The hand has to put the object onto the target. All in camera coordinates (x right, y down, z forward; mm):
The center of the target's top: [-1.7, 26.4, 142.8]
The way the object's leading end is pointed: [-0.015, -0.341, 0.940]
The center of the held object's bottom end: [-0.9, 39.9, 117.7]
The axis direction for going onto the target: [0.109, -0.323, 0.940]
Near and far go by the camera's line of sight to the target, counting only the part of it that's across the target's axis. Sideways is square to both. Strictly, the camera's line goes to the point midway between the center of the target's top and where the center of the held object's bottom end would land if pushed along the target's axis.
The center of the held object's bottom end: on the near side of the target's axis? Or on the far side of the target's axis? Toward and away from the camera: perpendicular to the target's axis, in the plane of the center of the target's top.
Far side

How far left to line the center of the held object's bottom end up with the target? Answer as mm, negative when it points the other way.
+4.7

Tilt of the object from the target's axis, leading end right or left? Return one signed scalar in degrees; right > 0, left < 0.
-7
